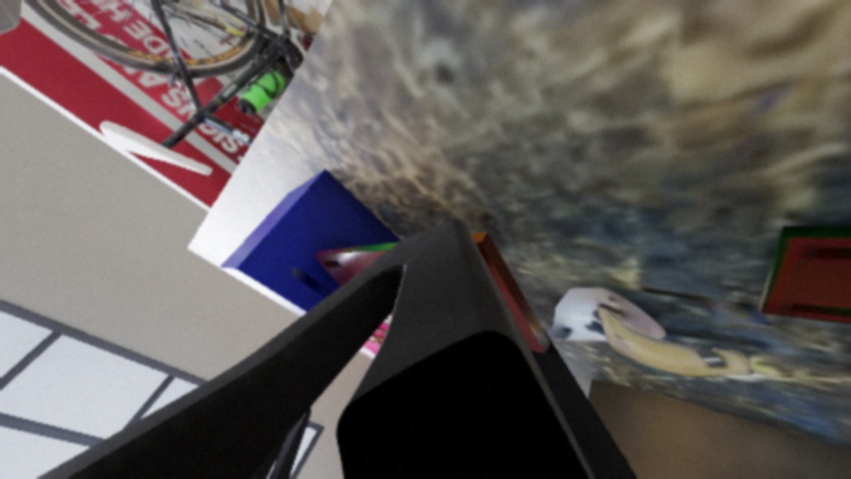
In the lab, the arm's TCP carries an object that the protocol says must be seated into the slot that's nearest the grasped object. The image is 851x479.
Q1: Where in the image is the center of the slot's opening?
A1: x=324, y=291

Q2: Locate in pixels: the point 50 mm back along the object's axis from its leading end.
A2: x=417, y=288

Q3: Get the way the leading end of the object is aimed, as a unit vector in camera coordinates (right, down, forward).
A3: [-0.63, 0.07, 0.77]

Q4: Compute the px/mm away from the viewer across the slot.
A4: 2.5

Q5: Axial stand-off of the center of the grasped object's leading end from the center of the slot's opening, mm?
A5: 1.0 mm

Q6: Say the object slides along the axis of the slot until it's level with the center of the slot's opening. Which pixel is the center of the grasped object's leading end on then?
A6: x=338, y=280

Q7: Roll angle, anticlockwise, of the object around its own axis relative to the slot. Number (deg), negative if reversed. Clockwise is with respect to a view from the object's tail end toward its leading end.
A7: -12.5

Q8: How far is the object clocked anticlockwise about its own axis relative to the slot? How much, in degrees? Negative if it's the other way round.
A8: -12.5

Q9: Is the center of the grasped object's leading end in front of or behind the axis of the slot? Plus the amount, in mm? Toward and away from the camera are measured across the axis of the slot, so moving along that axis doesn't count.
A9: behind, 4.9 mm

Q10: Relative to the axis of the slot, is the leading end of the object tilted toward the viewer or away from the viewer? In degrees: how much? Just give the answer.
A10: away, 1.4°

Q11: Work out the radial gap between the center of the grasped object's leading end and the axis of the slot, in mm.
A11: 7.0 mm
